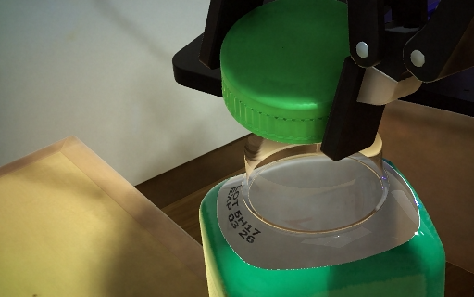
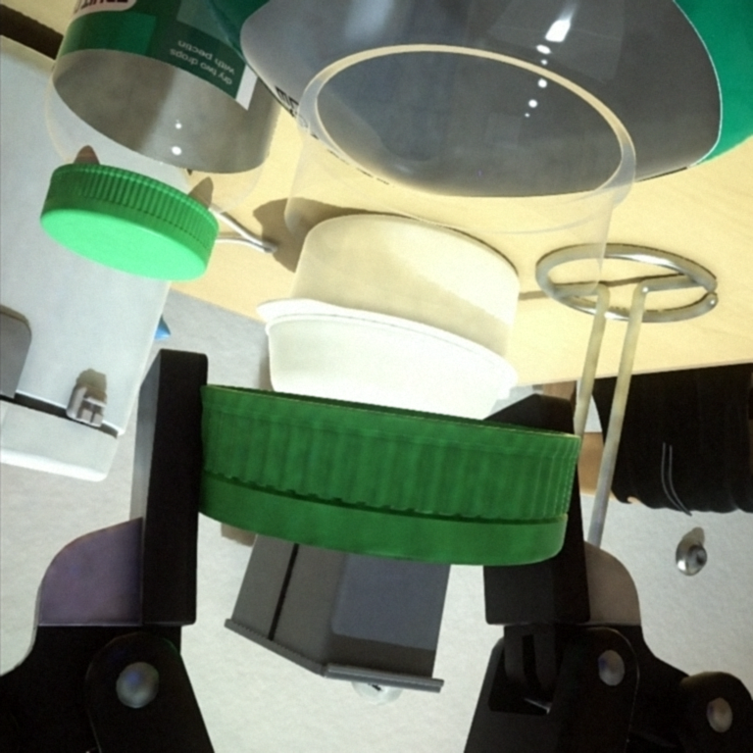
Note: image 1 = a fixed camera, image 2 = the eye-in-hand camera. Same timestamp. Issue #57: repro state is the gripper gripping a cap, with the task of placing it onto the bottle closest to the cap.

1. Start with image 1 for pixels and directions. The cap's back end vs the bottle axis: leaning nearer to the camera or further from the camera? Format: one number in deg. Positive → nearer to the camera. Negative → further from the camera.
+12

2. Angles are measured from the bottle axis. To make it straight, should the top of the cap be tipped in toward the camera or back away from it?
It should be tipped 12 degrees back away from the camera.

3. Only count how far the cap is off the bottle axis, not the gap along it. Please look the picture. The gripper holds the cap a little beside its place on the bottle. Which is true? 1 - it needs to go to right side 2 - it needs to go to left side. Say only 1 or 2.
1

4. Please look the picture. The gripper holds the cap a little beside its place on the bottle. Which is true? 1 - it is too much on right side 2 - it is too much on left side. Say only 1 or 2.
2

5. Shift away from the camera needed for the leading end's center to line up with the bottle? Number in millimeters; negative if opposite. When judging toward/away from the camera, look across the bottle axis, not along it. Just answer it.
-1.3

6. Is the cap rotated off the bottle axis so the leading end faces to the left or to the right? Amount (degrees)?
0 degrees

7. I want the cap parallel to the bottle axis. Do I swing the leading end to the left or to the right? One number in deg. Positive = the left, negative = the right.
0

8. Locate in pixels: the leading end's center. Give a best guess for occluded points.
[304, 84]

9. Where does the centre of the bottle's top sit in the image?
[314, 182]

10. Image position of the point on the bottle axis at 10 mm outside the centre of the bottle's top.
[313, 160]

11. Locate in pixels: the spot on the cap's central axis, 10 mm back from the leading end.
[303, 63]

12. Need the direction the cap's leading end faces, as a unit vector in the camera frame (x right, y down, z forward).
[0.08, 0.68, 0.73]

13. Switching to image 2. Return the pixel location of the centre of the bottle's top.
[459, 164]

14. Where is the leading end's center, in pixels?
[387, 409]

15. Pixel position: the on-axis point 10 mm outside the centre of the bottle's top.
[447, 218]

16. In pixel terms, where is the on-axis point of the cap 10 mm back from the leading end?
[378, 472]

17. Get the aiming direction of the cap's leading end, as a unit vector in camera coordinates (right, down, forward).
[0.14, -0.99, 0.02]

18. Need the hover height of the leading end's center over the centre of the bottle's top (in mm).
43.2 mm

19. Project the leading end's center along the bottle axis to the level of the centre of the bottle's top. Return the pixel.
[445, 160]

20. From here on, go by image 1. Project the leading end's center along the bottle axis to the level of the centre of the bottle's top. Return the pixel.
[309, 180]

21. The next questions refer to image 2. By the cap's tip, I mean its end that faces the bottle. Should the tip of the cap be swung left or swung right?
It should be swung right.

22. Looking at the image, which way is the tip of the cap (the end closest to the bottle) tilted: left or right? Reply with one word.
left
